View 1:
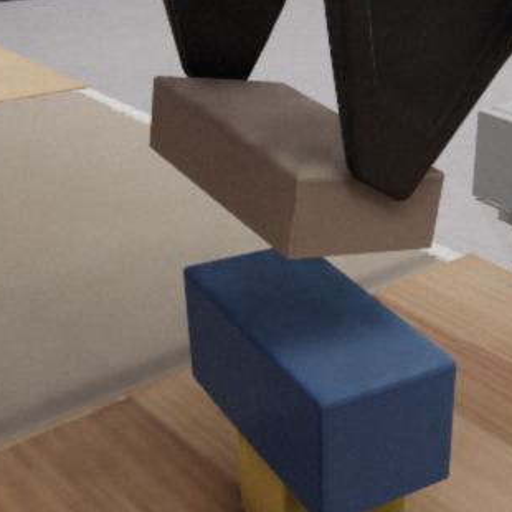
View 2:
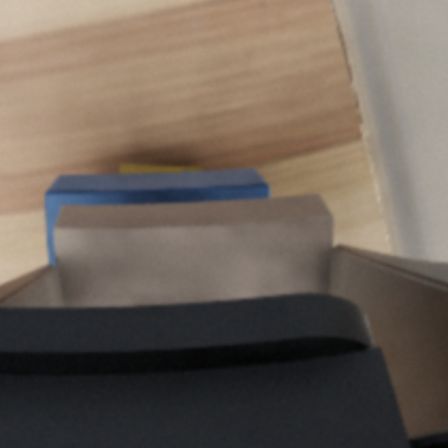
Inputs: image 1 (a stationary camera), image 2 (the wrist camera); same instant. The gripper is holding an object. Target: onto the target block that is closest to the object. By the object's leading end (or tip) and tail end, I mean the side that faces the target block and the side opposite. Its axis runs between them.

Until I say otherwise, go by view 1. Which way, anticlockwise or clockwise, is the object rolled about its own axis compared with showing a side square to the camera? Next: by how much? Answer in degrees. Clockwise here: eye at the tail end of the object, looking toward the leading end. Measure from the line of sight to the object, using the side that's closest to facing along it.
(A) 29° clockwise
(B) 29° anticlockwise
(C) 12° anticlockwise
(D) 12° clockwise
B
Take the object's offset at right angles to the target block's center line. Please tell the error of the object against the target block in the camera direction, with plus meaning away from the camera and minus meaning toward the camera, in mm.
+6.1 mm
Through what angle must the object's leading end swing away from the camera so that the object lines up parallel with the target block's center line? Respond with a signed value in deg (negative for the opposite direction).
4
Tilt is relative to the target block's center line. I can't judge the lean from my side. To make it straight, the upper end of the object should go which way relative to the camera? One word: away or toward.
toward
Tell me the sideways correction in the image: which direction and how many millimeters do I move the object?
Right, 4.8 mm
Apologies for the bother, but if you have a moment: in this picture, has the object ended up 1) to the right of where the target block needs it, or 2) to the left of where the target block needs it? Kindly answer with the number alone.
2
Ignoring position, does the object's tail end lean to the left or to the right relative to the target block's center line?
Right
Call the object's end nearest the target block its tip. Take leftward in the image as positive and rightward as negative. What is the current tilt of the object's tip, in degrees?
8°
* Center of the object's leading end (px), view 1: (281, 193)
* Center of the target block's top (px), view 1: (310, 308)
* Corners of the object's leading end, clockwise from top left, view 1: (147, 145), (276, 145), (434, 248), (287, 260)
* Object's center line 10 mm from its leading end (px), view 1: (286, 140)
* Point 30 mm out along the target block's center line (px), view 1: (307, 158)
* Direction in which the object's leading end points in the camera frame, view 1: [-0.18, 0.90, 0.41]
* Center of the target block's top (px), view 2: (159, 241)
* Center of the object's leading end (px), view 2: (193, 257)
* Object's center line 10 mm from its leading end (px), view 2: (195, 276)
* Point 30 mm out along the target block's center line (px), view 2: (160, 276)
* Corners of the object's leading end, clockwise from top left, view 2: (59, 204), (321, 193), (319, 299), (68, 311)
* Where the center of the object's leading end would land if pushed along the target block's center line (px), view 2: (188, 234)
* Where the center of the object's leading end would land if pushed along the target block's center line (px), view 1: (284, 294)
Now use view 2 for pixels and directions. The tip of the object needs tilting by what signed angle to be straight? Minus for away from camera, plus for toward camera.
-9°
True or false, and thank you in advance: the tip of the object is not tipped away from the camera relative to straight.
True
